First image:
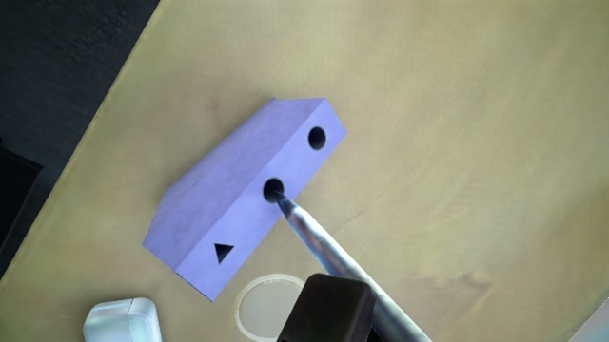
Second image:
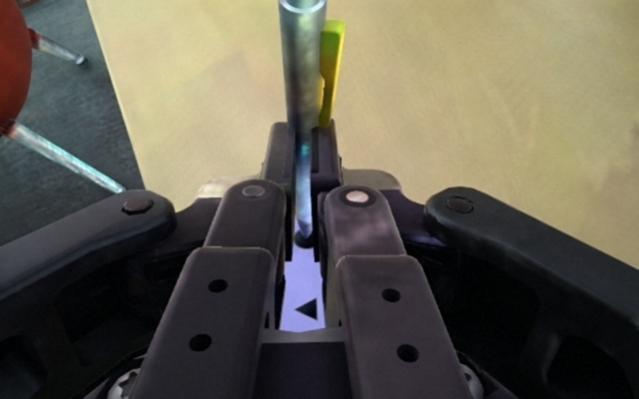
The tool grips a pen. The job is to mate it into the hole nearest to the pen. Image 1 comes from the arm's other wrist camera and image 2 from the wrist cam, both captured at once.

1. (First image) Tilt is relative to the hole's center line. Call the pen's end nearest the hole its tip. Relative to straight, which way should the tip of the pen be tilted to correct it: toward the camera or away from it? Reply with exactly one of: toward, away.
toward

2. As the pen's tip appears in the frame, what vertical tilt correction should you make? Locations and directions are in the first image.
Tip tilted down

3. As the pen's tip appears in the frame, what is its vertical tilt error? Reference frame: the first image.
Tip tilted up

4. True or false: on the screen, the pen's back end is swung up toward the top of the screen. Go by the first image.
False
